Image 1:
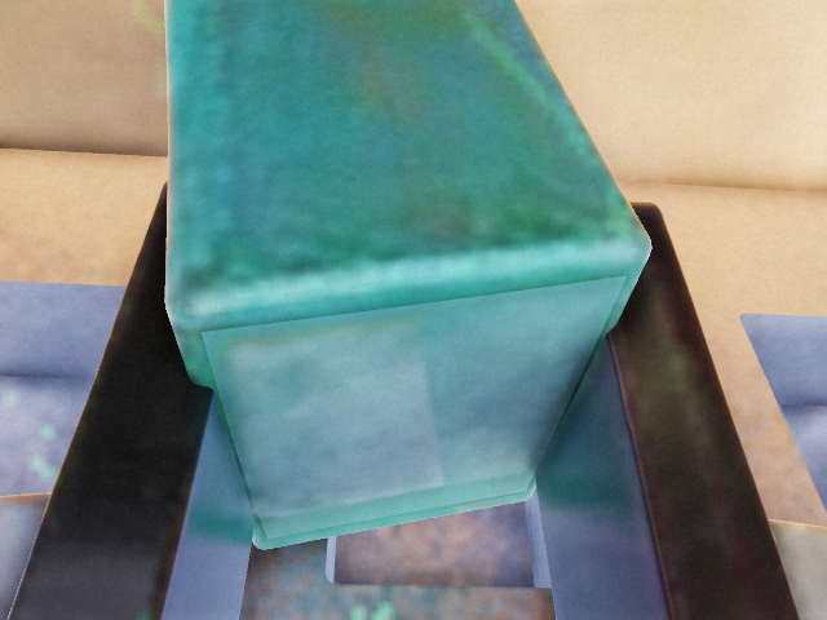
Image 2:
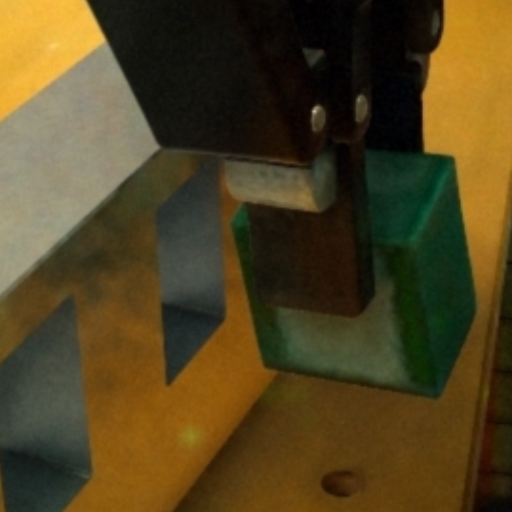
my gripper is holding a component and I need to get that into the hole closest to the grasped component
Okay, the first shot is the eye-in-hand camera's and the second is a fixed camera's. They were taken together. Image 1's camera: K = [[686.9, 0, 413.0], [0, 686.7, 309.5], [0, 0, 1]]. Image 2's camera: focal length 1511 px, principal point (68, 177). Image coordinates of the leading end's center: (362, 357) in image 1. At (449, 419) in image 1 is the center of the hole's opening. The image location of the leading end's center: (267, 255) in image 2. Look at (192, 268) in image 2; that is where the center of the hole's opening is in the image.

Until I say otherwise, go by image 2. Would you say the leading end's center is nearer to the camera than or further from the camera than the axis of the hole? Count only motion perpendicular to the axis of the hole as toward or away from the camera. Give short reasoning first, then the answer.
Image 2: leading end at (267, 255), hole at (192, 268)
Image 1: leading end at (362, 357), hole at (449, 419)
Let g be the gap along the axis, d the offset away from image 2's camera, and s the offset downward in image 2
s ≈ -6.1 mm
In image 2 it looks 14.6 mm out along the axis: 0.92 g + 0.4 d = 14.6
In image 1 it looks -11.1 mm across the axis (right is positive): -0.92 d + 0.38 s = -11.1
Solving: g = 11.7 mm, d = 9.5 mm
Answer: Further

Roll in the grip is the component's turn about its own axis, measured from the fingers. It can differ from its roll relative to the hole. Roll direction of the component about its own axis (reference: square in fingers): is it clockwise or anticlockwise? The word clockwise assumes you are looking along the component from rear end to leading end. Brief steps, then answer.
Across its leading end, its midline runs from (249, 178) to (284, 325)
Square in the fingers, that would run from (258, 167) to (276, 338)
So it's rolled about 12° anticlockwise
Answer: Anticlockwise

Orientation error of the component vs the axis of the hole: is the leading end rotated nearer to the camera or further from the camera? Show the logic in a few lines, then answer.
If it were straight, the component would be seen about 69° from end-on
It's seen about 67° from end-on
Its rear end leans 69 - 67 = 2° nearer to the camera, so its leading end points further from the camera
Answer: Further

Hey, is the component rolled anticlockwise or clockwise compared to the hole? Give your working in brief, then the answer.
Across its leading end, its midline runs from (249, 178) to (284, 325)
Matched to the hole, that would run from (258, 167) to (276, 338)
So it's rolled about 12° anticlockwise
Answer: Anticlockwise

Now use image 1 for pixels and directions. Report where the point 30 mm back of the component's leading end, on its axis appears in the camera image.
(361, 147)

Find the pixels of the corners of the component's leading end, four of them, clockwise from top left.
(230, 243), (438, 219), (533, 504), (253, 558)

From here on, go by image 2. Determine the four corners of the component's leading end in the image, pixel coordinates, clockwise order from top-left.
(274, 137), (306, 283), (260, 370), (223, 222)

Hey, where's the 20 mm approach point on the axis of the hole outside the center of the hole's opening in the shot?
(282, 288)

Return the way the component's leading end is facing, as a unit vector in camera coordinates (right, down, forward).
[-0.86, -0.10, 0.51]

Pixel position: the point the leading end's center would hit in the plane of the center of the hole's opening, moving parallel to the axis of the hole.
(216, 244)

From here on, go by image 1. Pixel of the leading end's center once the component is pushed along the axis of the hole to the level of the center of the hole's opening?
(360, 415)

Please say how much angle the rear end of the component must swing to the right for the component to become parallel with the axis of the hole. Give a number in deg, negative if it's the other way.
0
